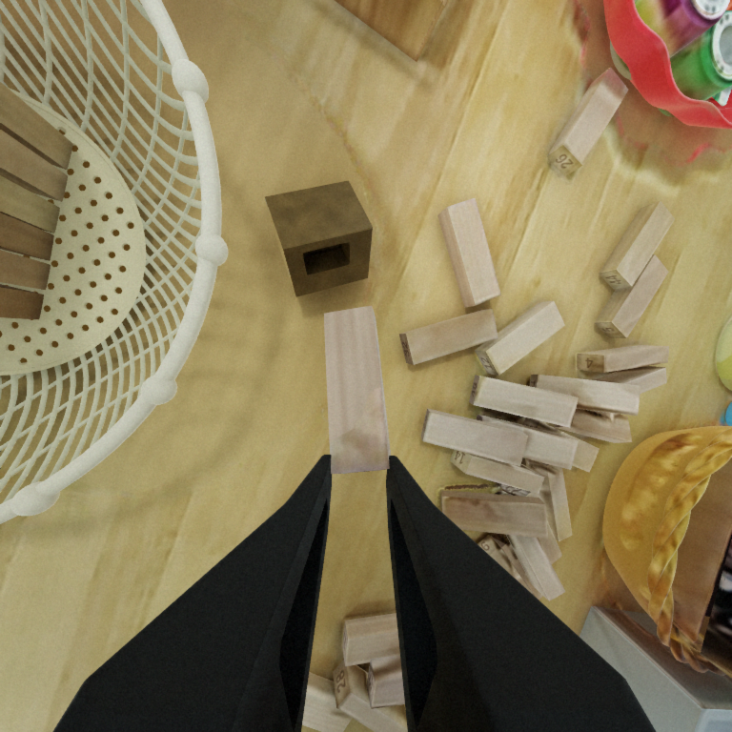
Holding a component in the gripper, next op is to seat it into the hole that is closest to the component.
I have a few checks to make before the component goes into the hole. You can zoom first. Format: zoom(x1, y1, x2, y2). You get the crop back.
zoom(190, 200, 530, 540)
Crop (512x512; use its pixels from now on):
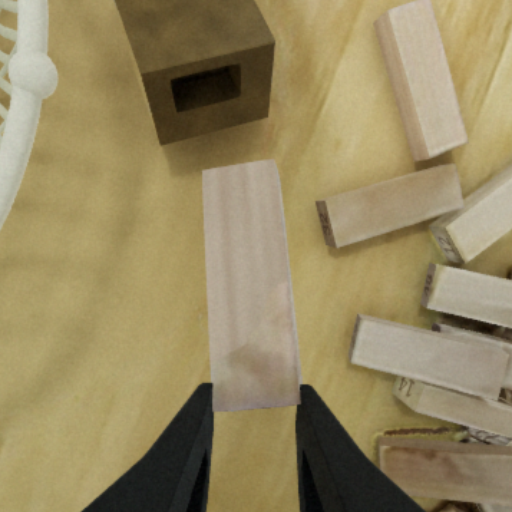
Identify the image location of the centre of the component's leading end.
(242, 174)
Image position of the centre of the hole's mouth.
(207, 88)
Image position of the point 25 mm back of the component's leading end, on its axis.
(248, 253)
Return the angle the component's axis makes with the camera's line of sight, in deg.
61
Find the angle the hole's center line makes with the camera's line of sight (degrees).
48
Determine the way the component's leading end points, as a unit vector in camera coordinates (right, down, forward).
[-0.09, -0.94, 0.32]
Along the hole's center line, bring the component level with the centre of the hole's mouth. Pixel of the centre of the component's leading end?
(206, 88)
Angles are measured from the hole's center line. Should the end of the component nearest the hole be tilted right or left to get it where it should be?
left
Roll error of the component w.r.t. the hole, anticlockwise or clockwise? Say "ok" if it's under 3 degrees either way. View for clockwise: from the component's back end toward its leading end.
anticlockwise
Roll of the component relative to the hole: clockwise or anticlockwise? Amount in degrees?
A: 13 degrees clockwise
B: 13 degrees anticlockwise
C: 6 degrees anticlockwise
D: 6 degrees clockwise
B
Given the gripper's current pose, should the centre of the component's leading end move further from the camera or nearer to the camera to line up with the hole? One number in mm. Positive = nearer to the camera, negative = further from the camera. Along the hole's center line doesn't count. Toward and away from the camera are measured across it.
-0.5
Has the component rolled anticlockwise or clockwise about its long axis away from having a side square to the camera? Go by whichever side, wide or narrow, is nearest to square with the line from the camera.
anticlockwise
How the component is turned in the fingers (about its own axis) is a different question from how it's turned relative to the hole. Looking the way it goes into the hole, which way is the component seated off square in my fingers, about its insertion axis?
Counterclockwise
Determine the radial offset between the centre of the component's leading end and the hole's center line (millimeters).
0.6
